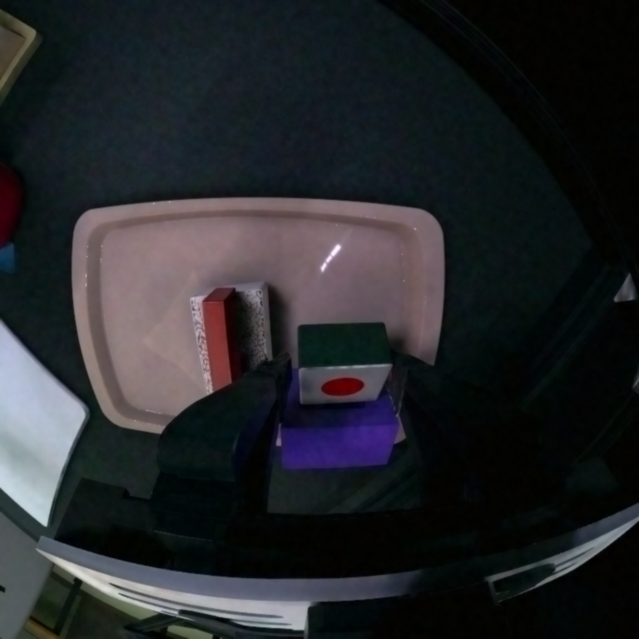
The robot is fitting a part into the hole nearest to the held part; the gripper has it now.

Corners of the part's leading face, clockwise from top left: (299, 368), (371, 364), (376, 400), (300, 405)
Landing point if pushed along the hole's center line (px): (336, 393)

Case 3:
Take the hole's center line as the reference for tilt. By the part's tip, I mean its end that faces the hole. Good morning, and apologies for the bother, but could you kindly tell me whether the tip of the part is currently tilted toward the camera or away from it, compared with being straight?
Away

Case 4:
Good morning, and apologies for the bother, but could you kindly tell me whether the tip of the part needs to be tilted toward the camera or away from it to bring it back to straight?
Toward
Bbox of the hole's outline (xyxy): [298, 378, 378, 409]

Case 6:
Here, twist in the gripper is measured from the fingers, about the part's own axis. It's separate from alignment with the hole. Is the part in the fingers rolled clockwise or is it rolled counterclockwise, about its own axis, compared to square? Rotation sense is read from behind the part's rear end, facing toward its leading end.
Counterclockwise
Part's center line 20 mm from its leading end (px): (340, 364)
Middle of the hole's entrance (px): (337, 393)

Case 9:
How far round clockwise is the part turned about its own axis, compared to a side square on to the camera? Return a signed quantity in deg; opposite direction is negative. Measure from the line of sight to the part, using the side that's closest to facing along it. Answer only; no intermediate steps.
-12
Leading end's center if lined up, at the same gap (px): (338, 385)
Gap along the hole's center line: 5.7 mm
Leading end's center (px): (337, 384)
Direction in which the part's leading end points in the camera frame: [-0.01, 0.61, 0.79]
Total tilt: 22°
